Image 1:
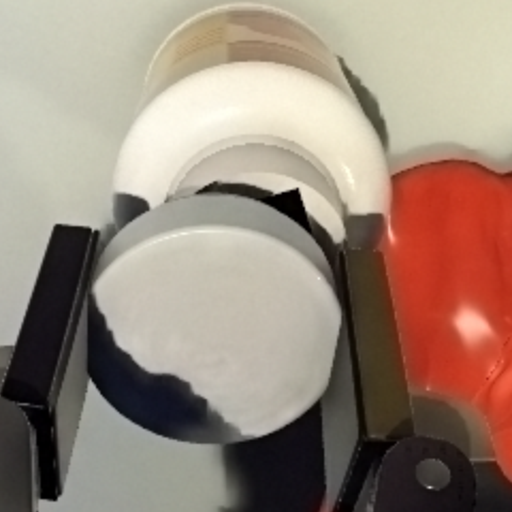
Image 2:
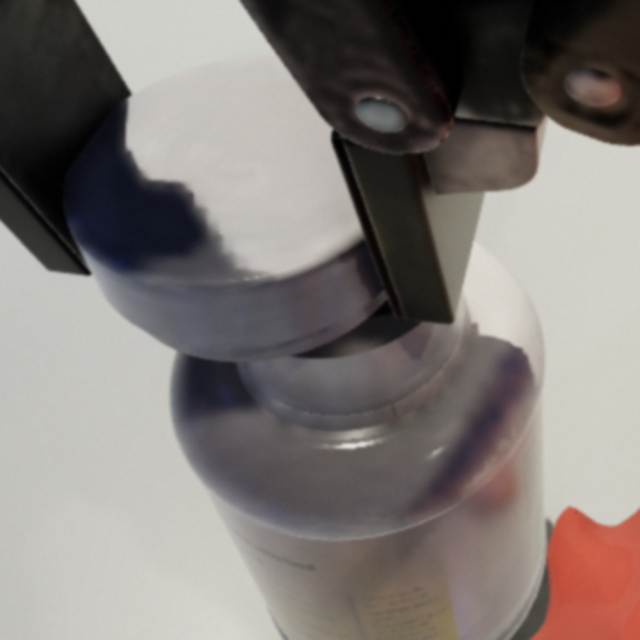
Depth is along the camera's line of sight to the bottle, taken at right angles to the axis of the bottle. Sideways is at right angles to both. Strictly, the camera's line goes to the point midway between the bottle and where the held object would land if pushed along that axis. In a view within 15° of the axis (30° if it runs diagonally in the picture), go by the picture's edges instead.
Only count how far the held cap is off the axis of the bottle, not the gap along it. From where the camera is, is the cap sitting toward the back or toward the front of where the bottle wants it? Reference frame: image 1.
back
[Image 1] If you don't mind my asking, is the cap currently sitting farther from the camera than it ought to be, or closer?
farther
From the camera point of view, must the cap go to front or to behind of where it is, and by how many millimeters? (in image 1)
To front, 3.0 mm
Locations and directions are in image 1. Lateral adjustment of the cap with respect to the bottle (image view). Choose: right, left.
Right
